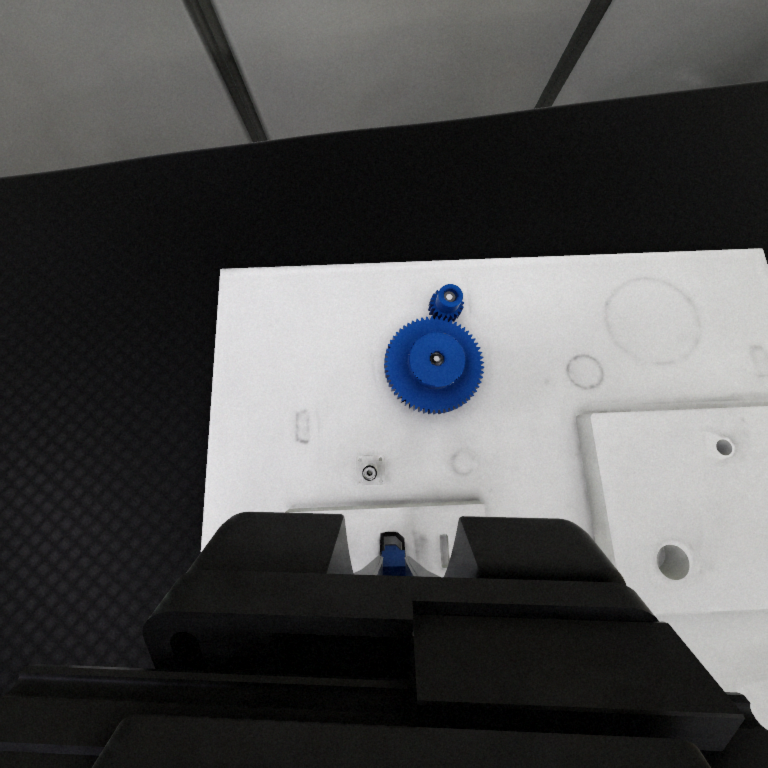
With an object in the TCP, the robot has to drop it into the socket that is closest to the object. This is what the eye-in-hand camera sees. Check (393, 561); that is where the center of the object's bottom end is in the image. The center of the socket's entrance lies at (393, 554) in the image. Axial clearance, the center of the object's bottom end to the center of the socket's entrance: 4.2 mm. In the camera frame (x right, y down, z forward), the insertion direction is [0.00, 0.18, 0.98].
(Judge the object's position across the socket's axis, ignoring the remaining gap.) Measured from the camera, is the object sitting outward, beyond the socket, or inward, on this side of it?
Outward
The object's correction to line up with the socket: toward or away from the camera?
Toward
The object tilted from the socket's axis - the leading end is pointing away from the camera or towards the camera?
Towards
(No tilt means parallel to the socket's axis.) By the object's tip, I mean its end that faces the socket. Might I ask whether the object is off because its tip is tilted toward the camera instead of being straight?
Yes
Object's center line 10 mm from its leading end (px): (393, 571)
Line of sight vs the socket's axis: 20 degrees
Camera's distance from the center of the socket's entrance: 18.6 cm
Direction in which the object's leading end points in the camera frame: [0.03, 0.08, 1.00]
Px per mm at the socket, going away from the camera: 2.0
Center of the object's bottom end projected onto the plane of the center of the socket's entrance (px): (393, 557)
